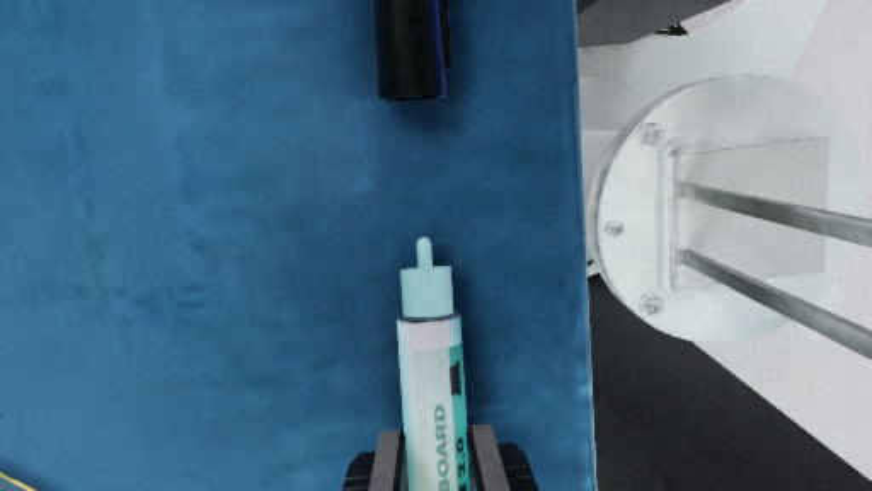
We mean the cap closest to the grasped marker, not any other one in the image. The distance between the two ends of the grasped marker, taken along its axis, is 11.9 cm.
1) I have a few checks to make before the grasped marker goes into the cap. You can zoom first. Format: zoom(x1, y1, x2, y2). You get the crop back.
zoom(130, 51, 570, 491)
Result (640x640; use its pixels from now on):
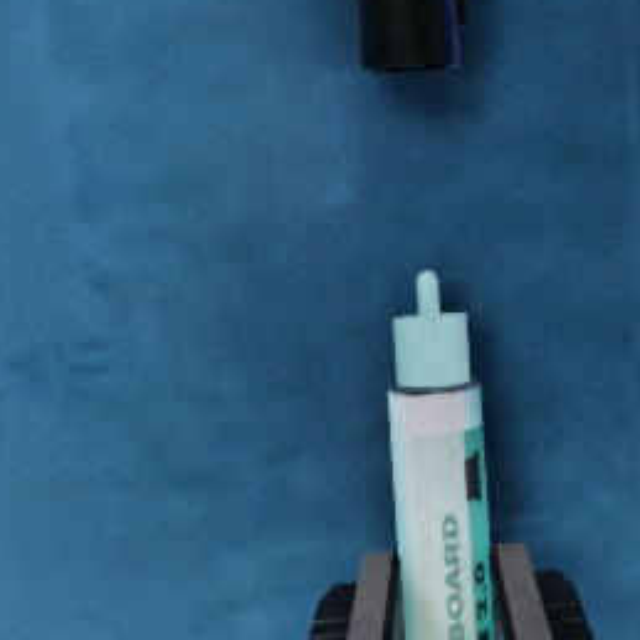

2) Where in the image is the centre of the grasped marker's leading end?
(426, 270)

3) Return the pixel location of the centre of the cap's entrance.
(410, 68)

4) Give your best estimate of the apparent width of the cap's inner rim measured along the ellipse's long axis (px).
85 px

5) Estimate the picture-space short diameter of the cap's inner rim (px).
5 px

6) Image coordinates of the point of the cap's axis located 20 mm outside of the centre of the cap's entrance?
(419, 191)

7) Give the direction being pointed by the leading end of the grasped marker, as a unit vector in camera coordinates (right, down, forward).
[-0.06, -1.00, -0.01]

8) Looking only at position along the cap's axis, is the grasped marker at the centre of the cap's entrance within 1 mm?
no

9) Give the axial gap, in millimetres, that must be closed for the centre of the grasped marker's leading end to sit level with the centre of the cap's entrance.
33.5 mm

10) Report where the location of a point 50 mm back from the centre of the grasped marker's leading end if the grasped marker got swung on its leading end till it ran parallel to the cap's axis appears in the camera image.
(445, 533)

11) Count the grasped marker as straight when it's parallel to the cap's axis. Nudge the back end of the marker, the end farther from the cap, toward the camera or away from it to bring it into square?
Away from it

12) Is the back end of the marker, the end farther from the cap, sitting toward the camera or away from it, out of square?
Toward the camera

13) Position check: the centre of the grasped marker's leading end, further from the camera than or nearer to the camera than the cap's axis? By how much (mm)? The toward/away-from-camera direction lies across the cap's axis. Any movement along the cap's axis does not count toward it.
Hard to tell from this view: probably between 17.0 mm nearer and 12.0 mm further. A closer look or another angle would help.

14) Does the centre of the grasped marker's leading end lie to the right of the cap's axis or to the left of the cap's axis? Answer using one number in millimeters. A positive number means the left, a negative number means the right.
-0.3

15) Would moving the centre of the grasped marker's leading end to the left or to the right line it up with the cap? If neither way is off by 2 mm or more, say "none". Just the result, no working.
none
